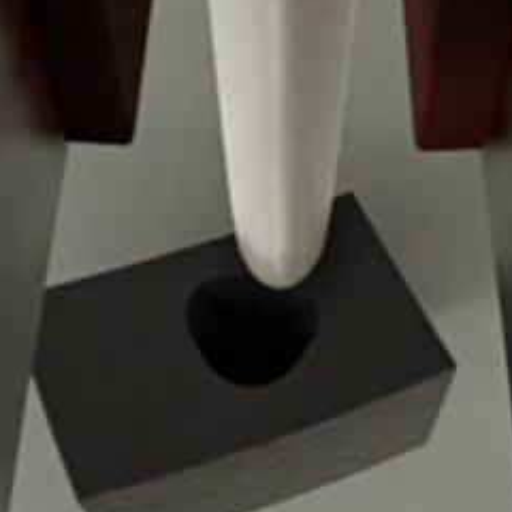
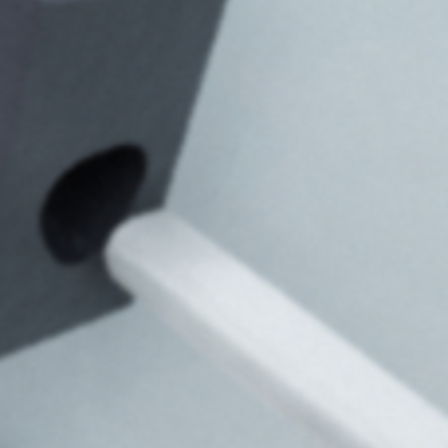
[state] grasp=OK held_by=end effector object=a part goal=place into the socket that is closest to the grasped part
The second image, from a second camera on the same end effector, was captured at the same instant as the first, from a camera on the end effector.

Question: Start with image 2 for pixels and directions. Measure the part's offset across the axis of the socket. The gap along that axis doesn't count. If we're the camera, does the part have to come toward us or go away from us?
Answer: toward us

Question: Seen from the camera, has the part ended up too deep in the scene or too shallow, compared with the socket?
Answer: Too deep

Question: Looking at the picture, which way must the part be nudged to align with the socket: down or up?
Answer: Up

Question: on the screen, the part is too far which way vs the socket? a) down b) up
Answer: a

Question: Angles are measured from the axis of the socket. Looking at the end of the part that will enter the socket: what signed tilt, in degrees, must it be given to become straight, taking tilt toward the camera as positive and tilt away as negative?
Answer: 6°

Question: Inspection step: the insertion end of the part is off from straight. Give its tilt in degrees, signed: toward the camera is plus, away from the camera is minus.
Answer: -6°
